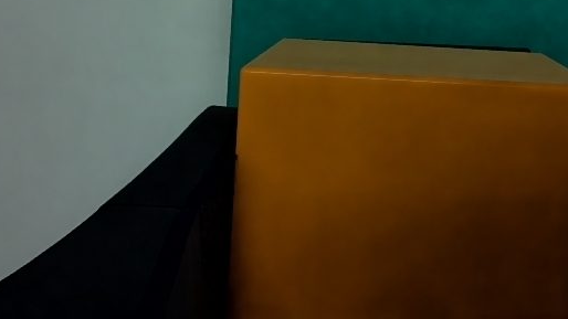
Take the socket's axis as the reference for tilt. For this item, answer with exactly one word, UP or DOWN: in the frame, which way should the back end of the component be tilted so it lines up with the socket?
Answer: UP
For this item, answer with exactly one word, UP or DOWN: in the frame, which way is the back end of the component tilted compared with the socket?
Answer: DOWN
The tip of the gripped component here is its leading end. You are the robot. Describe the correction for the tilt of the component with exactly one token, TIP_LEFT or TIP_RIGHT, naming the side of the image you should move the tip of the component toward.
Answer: TIP_LEFT
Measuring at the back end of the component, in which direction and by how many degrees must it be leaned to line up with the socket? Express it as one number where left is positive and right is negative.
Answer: -3°
